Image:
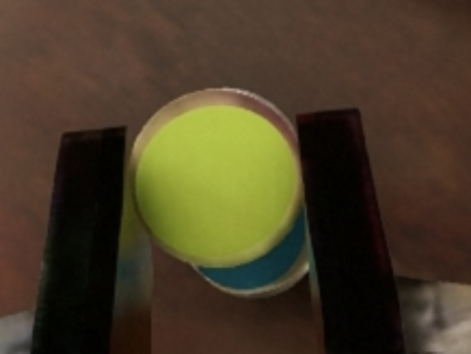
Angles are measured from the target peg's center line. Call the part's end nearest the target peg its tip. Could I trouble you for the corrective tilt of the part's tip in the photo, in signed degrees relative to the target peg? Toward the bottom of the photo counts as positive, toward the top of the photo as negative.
+11°
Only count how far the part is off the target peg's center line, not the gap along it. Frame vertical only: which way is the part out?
Toward the top
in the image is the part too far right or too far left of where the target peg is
too far left
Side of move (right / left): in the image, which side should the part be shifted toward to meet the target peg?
Right
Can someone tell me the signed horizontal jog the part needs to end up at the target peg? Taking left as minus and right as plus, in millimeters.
+2.4 mm
